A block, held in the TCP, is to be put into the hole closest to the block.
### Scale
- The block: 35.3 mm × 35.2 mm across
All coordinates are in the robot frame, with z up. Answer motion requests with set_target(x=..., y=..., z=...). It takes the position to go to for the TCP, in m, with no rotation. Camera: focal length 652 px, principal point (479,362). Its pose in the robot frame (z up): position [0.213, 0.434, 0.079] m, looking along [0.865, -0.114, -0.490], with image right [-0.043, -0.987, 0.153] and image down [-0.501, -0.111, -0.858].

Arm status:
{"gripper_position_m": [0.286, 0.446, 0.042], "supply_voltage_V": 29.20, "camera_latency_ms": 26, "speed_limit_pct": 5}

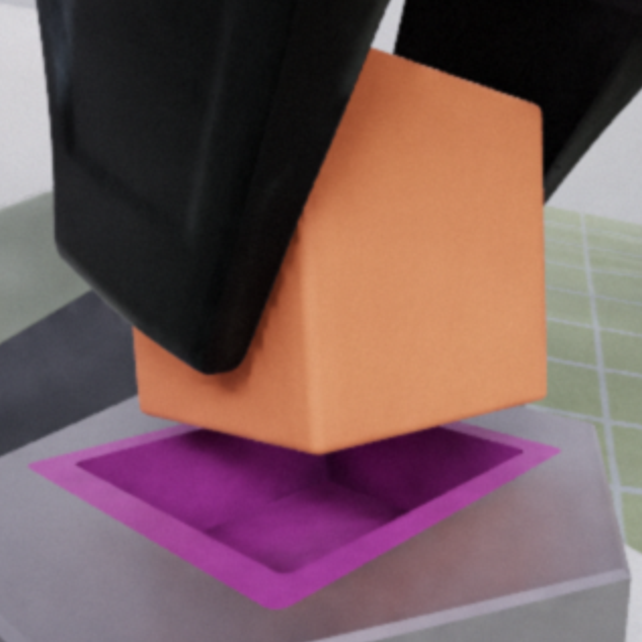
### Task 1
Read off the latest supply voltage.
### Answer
29.20 V
